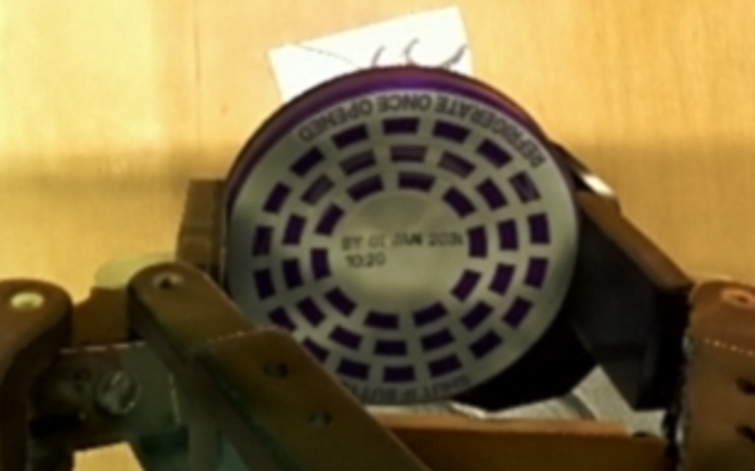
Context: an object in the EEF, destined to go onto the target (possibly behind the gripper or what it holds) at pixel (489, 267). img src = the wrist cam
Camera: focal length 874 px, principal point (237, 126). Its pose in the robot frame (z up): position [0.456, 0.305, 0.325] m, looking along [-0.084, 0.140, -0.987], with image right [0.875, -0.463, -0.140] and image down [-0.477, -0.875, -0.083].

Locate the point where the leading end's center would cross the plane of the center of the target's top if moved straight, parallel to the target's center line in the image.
(388, 229)
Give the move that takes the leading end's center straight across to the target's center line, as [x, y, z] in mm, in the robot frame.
[14.9, -16.8, 0.0]
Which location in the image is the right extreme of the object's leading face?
(569, 224)
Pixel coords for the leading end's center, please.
(391, 233)
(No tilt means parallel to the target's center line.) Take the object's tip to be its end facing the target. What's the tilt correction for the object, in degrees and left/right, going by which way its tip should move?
7° right
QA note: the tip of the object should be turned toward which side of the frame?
Right
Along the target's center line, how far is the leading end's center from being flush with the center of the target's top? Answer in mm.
Unclear from nearly end-on: probably 12 to 32 mm. A side view would help.
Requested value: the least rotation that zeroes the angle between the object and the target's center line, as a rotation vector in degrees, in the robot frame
[-25, 5, 0]
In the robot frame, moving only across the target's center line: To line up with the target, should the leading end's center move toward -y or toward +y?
-y
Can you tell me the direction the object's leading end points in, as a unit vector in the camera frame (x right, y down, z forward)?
[0.00, -0.34, 0.94]
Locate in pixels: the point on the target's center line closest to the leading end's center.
(508, 277)
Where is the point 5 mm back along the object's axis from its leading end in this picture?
(396, 245)
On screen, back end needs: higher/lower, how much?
Higher, 24°
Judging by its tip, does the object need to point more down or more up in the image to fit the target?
down
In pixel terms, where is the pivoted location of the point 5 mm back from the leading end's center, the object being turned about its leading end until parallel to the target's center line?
(392, 234)
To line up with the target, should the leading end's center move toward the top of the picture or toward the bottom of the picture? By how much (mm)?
Down, 7.9 mm
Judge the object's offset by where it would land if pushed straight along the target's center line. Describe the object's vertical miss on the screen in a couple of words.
Too far up
